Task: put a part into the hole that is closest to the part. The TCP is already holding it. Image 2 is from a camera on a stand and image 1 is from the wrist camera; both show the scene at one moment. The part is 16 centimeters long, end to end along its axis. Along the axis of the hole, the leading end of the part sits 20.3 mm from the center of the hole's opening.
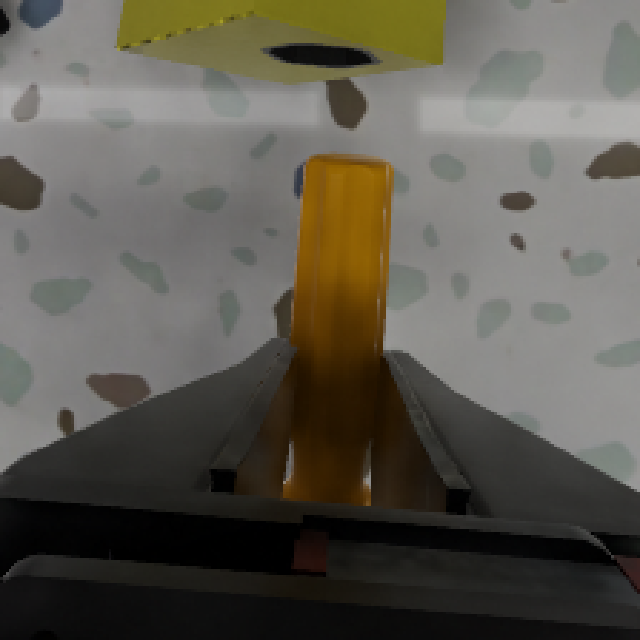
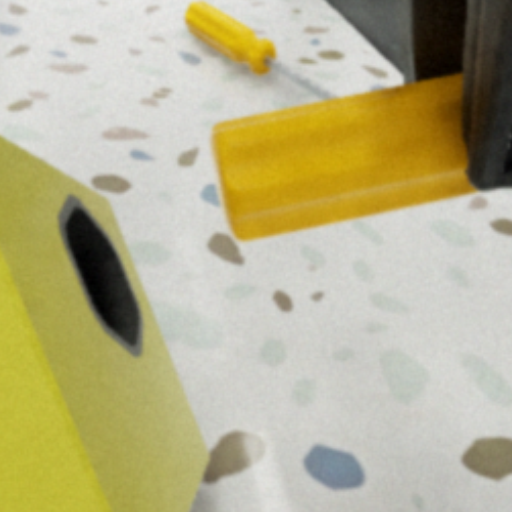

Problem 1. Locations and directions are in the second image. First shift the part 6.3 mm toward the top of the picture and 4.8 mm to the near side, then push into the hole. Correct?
No. That move goes the wrong way. Swing the part's rear end 9 degrees toward the top of the picture and 5 degrees to the near side, pivoting on its leading end. Move the part 6.3 mm toward the bottom of the picture and 4.8 mm to the near side. Then slide it straight in.
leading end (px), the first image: (350,156)
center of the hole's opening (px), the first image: (321,56)
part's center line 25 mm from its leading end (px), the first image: (340,287)
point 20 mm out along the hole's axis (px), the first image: (314,153)
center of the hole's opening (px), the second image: (106,277)
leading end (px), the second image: (218,187)
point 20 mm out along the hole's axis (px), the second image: (230,229)
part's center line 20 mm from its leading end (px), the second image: (343,161)
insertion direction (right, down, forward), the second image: [-0.94, 0.35, 0.07]
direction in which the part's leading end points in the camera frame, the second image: [-0.97, 0.22, -0.06]
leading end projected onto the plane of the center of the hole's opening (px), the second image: (97,235)
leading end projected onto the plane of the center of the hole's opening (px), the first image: (356,56)
